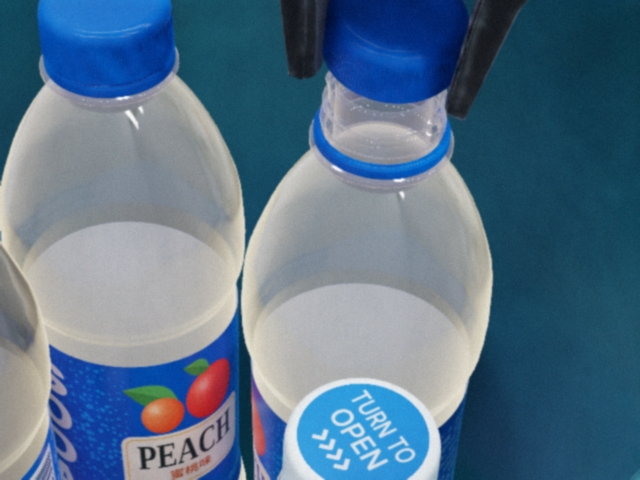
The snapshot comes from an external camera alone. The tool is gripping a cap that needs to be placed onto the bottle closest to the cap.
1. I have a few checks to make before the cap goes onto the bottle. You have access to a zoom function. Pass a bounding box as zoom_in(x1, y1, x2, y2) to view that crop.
zoom_in(290, 0, 520, 230)
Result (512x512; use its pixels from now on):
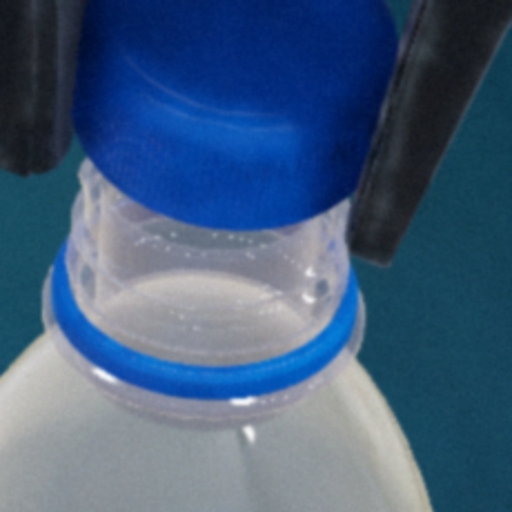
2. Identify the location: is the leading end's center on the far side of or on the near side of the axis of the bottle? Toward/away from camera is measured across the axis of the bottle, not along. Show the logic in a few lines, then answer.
Leading end at (227, 112), bottle at (214, 179)
Gap along the axis ≈ 4.1 mm
Pushed straight on, it lands at (224, 147)
Its miss has a component of 32.3 px to the far side
Scale that way ≈ 6.13 px/mm
Offset = 32.3 / 6.13 = 5.3 mm
Answer: Far side
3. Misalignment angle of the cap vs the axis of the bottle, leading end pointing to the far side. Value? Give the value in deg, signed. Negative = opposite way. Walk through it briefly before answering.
If it were straight, the cap would be seen about 55° from end-on
It's seen about 44° from end-on
Its rear end leans 55 - 44 = 11° to the near side, so its leading end points to the far side
Answer: +11
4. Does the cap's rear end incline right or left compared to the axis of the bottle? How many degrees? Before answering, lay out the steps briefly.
Leading end at (227, 112)
10 mm back along its center line: (239, 39)
If it were straight, that would be at (235, 25)
The difference has a component of 5.8 px right
At about 10.62 px/mm, that's 5.8 / 10.62 = 0.5 mm
Its rear end leans asin(0.5 / 10) = 3° that way, so its leading end points left
Answer: 3 degrees right
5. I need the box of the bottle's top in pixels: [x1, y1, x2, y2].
[87, 104, 342, 257]
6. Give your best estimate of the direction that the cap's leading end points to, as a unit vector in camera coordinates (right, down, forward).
[-0.07, 0.57, 0.82]
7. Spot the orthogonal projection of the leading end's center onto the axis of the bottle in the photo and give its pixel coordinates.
(217, 144)
